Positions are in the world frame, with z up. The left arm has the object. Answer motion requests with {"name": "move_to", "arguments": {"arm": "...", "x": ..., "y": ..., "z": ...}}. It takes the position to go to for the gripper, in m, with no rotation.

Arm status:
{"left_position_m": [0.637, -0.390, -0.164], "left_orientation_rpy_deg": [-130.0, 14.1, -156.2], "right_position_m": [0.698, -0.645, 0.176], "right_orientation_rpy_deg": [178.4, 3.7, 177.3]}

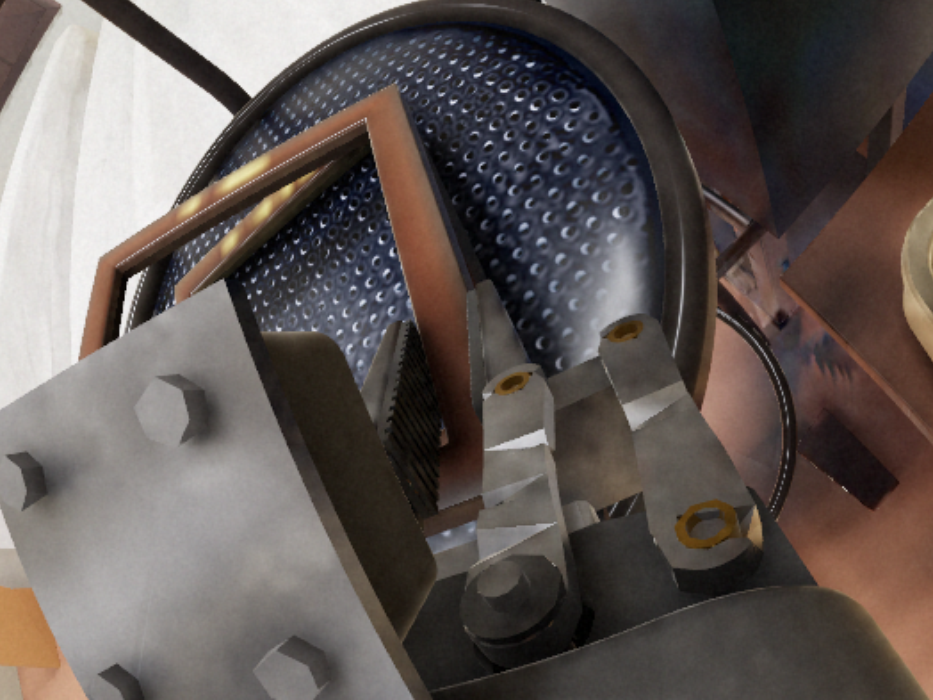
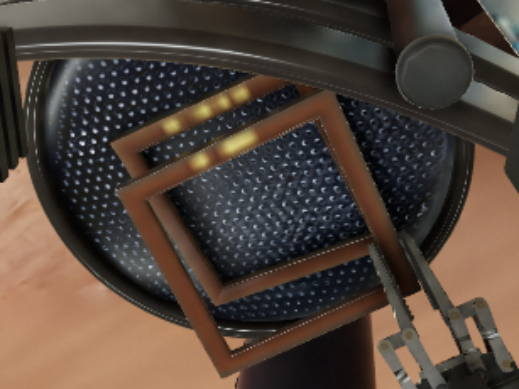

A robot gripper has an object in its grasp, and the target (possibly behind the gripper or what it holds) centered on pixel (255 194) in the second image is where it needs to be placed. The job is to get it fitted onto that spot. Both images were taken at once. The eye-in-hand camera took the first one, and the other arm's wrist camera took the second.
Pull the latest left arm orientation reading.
[-130.0, 14.1, -156.2]
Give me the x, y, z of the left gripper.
[0.637, -0.390, -0.164]
